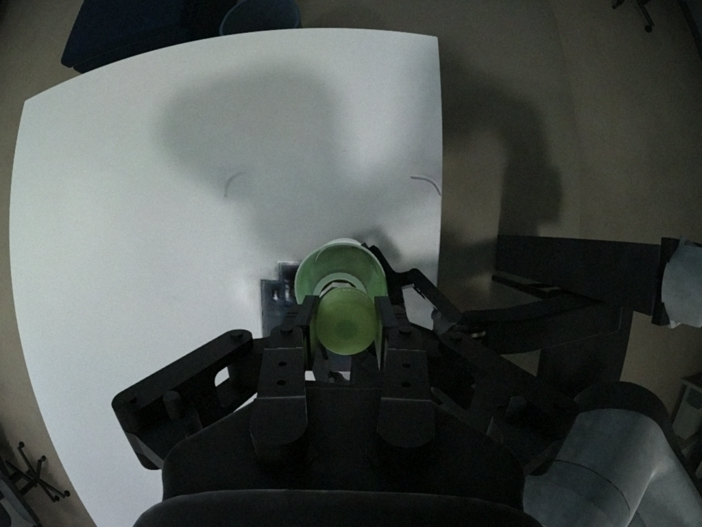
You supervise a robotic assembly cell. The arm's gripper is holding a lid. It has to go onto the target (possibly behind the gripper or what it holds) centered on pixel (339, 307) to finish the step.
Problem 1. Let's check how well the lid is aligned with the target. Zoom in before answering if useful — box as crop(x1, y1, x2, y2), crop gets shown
crop(290, 270, 390, 370)
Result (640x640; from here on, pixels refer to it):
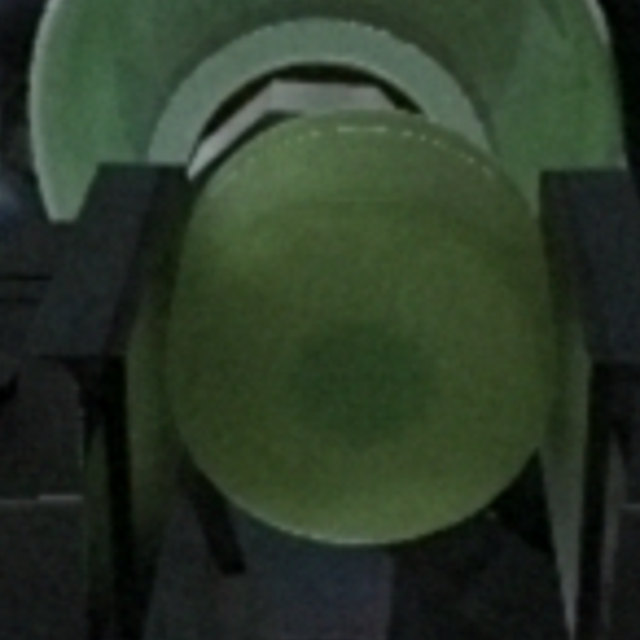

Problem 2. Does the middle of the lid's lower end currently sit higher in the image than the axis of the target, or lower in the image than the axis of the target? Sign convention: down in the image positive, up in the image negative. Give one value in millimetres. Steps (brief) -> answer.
Leading end at (363, 277), target at (314, 243)
Gap along the axis ≈ 9.1 mm
Pushed straight on, it lands at (363, 249)
Its miss has a component of 6.0 px down in the image
Scale that way ≈ 11.52 px/mm
Offset = 6.0 / 11.52 = 0.5 mm
Final answer: 0.5

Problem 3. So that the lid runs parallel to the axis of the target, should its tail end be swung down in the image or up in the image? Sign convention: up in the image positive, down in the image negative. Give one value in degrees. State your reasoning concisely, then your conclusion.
Leading end at (363, 277)
10 mm back along its center line: (361, 334)
If it were straight, that would be at (363, 312)
The difference has a component of 22.7 px down in the image
At about 12.77 px/mm, that's 22.7 / 12.77 = 1.8 mm
Its tail end leans asin(1.8 / 10) = 10° that way, so its leading end points up in the image
Final answer: 10
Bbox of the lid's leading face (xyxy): [182, 107, 545, 435]
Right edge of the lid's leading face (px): (546, 277)
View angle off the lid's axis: 25°
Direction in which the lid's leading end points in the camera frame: [0.00, -0.28, 0.96]
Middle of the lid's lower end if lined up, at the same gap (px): (312, 271)
